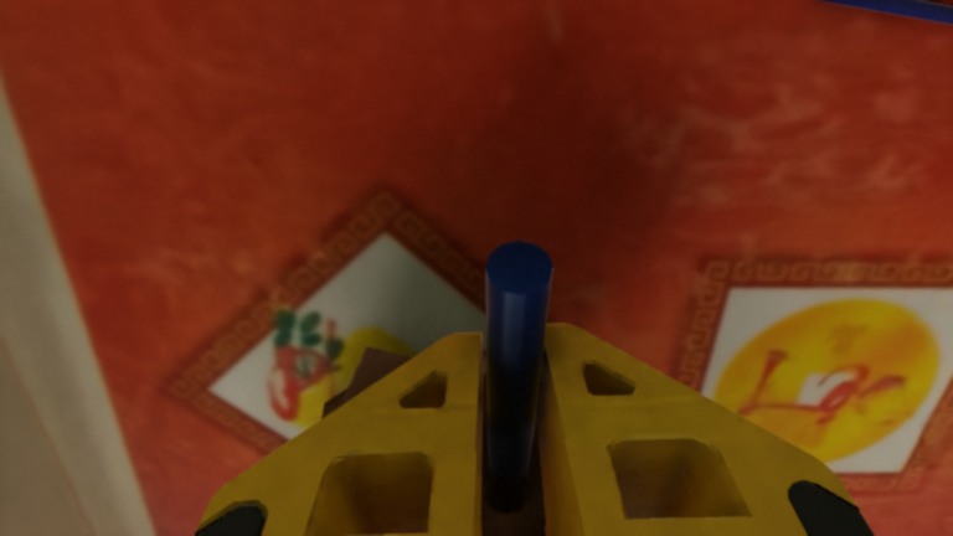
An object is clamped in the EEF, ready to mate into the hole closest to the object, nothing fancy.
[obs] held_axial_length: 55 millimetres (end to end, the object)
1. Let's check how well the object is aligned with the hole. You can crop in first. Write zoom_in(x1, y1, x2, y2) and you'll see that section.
zoom_in(420, 306, 650, 536)
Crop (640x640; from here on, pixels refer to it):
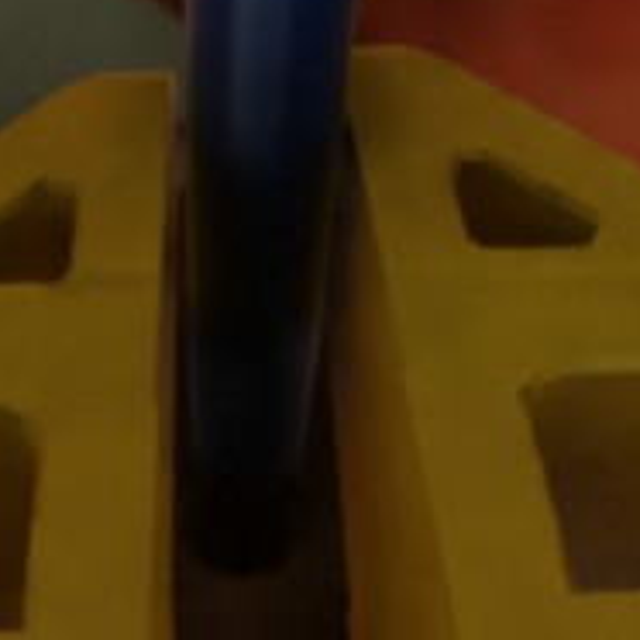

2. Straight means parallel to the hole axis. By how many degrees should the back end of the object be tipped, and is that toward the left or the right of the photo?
2.5°, toward the right.

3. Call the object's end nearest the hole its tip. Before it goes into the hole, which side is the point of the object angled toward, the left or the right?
It's angled toward the right.

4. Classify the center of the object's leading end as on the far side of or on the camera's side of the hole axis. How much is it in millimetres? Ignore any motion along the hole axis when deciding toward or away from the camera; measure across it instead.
3.6 mm to the far side

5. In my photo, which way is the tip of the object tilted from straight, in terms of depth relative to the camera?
Away from the camera

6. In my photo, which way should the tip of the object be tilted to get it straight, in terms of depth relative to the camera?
Toward the camera
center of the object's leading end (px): (248, 439)
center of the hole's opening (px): (242, 514)
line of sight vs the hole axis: 25.8 deg
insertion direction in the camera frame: [-0.05, 0.68, 0.74]
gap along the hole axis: 2.2 mm
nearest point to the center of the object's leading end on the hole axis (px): (245, 496)
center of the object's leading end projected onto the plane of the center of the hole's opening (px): (245, 457)
